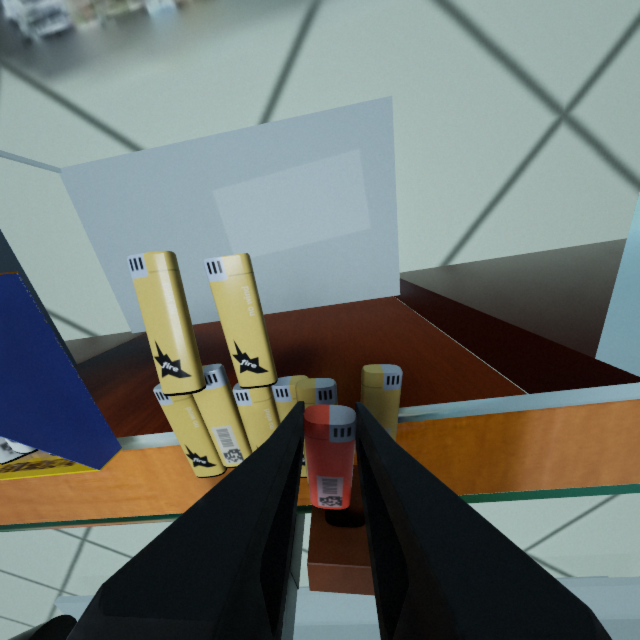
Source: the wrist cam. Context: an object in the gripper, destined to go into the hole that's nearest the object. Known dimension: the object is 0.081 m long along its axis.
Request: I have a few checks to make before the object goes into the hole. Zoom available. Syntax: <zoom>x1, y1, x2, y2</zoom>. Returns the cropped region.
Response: <zoom>210, 330, 440, 560</zoom>
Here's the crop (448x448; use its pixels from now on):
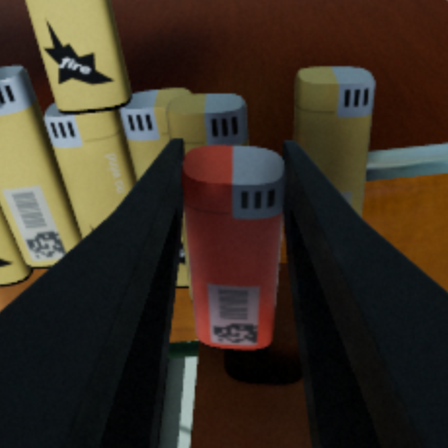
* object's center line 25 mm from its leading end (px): (233, 289)

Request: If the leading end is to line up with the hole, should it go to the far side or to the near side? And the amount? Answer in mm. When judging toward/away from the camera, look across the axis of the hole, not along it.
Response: 3 mm to the near side
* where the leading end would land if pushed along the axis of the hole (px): (234, 350)
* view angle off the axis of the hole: 30°
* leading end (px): (234, 329)
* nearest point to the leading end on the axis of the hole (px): (263, 340)
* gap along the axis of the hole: 10 mm

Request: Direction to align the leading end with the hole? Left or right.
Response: right
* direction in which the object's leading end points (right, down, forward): [0.03, 0.88, 0.48]
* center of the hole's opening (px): (263, 361)

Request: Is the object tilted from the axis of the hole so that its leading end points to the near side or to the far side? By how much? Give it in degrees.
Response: 10° to the far side
